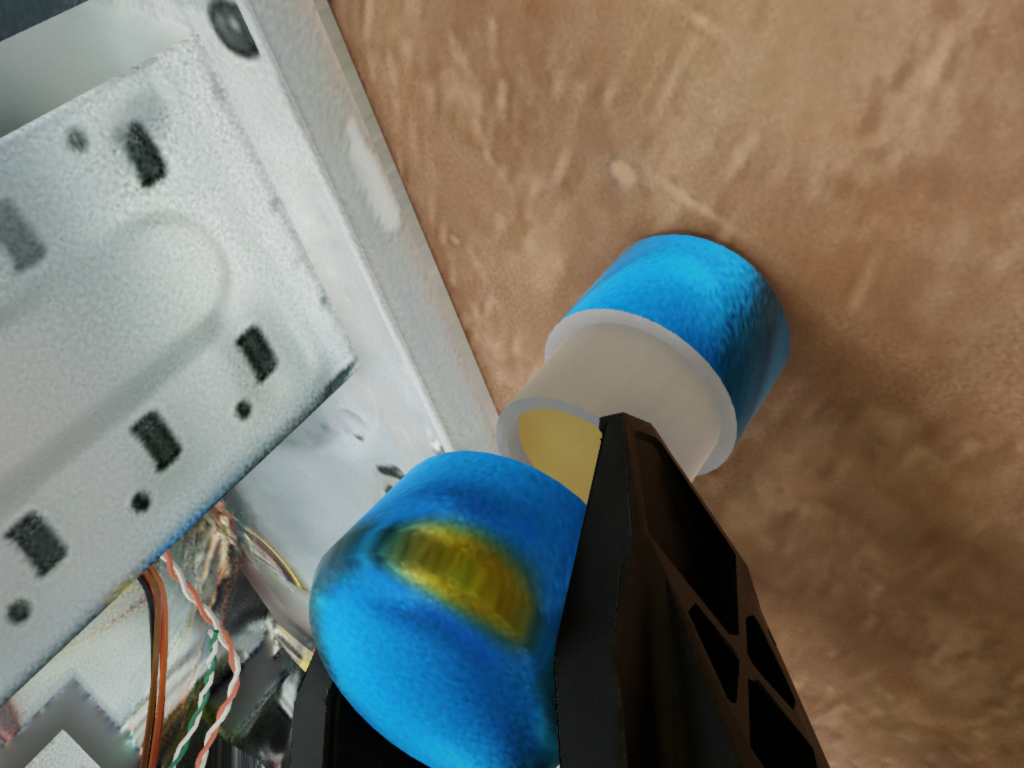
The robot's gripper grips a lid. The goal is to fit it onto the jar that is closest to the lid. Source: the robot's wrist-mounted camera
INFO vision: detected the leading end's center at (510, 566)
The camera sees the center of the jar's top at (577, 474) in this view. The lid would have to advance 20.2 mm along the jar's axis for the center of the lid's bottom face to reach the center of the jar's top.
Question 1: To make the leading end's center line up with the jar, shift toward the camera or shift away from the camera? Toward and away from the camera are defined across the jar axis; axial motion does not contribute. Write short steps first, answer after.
Leading end at (510, 566), jar at (577, 474)
Gap along the axis ≈ 20.2 mm
Pushed straight on, it lands at (593, 455)
Its miss has a component of 24.4 px toward the camera
Scale that way ≈ 4.16 px/mm
Offset = 24.4 / 4.16 = 5.9 mm
Answer: away
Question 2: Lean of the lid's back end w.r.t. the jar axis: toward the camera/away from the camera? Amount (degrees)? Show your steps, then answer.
If it were straight, the lid would be seen about 64° from end-on
It's seen about 49° from end-on
Its back end leans 64 - 49 = 15° toward the camera, so its leading end points away from the camera
Answer: toward, 15°
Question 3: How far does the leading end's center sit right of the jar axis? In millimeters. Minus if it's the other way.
0.2
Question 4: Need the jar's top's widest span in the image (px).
200 px
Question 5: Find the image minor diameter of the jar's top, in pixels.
109 px
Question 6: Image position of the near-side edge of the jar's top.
(613, 426)
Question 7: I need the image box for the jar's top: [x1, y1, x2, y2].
[495, 398, 666, 544]
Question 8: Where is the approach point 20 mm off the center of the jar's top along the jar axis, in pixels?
(497, 580)
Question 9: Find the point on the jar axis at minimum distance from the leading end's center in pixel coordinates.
(496, 582)
